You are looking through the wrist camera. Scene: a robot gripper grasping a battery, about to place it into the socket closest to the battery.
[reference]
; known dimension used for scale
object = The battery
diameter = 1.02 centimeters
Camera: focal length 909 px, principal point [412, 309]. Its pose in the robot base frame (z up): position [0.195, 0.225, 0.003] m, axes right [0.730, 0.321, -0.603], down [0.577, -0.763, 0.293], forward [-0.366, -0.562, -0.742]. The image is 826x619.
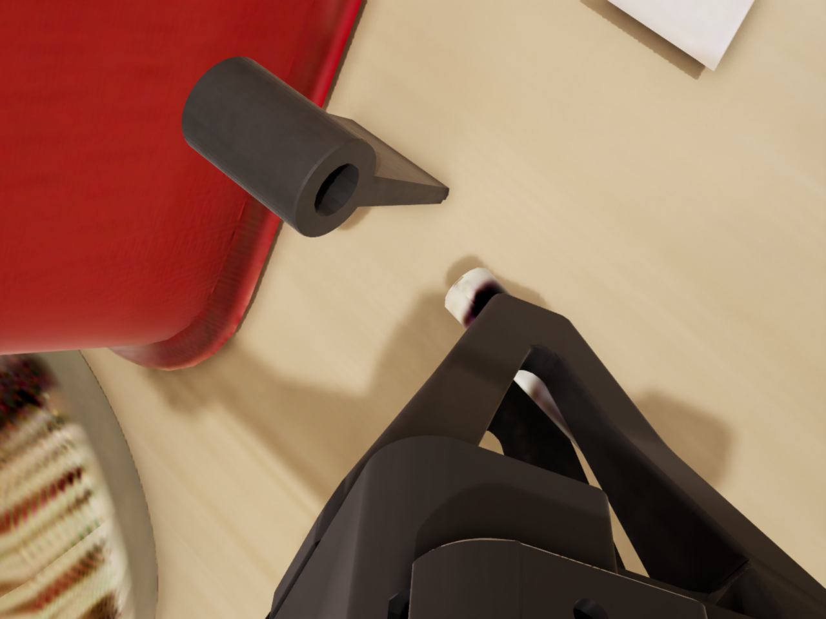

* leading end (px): [461, 283]
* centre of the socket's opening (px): [337, 190]
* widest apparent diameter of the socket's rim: 62 px
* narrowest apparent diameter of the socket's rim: 31 px
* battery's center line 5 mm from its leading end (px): [479, 301]
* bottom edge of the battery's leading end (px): [441, 303]
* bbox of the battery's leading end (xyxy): [439, 262, 482, 303]
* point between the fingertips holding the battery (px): [512, 334]
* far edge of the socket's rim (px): [349, 199]
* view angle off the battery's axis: 68°
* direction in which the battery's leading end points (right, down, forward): [-0.62, -0.68, 0.39]
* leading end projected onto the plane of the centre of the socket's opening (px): [341, 192]
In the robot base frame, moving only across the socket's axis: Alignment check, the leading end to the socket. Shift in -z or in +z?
+z
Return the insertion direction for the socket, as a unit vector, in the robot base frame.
[-1.00, 0.00, 0.00]
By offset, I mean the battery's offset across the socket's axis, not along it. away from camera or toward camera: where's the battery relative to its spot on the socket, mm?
away from camera, 2.0 mm
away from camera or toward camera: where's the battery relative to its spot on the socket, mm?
away from camera, 2.0 mm
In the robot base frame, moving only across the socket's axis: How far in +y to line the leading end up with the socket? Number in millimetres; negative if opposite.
1.0
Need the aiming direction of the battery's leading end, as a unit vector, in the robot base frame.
[-0.99, 0.10, -0.12]
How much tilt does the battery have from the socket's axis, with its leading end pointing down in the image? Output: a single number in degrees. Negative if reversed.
-8
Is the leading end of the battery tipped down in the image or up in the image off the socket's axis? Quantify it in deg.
8° up
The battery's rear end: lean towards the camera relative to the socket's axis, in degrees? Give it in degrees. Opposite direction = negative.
2
